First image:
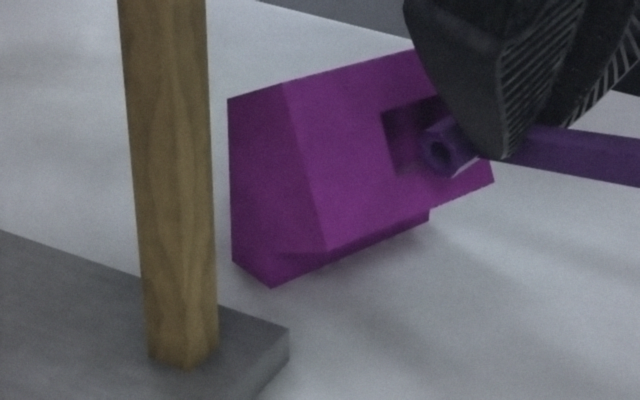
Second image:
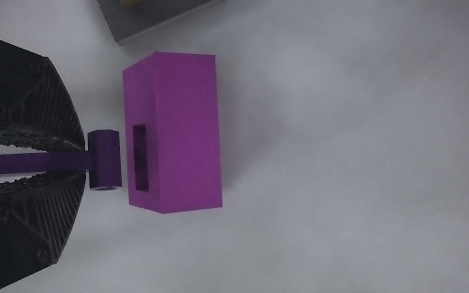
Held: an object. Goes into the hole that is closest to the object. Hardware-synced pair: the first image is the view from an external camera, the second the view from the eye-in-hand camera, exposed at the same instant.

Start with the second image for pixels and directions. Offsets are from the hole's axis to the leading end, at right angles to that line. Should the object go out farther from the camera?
No
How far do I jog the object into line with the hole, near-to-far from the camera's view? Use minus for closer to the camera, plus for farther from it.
-1 mm
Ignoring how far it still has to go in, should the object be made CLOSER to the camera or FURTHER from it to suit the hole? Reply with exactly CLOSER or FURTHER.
CLOSER
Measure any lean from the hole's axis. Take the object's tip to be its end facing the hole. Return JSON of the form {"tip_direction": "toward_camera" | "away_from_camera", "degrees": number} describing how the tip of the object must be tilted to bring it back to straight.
{"tip_direction": "away_from_camera", "degrees": 14}
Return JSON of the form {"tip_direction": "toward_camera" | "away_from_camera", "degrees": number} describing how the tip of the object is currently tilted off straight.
{"tip_direction": "toward_camera", "degrees": 14}
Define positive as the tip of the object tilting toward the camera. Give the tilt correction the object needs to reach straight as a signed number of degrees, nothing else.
-14
